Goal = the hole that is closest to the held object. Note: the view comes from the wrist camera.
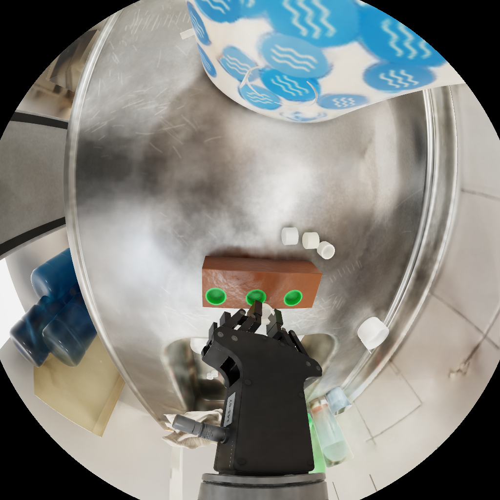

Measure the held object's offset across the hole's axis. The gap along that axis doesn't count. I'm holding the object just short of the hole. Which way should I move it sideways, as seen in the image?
Left.
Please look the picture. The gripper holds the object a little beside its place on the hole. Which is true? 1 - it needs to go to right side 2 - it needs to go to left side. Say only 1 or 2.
2
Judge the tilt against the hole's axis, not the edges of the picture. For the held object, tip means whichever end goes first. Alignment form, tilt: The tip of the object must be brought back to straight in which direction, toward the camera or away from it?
The tip must be brought back 21° toward the camera.
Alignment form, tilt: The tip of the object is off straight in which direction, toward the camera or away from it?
The tip is off straight by 21° away from the camera.
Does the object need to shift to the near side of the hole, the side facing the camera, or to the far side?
near
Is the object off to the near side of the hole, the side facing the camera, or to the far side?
far
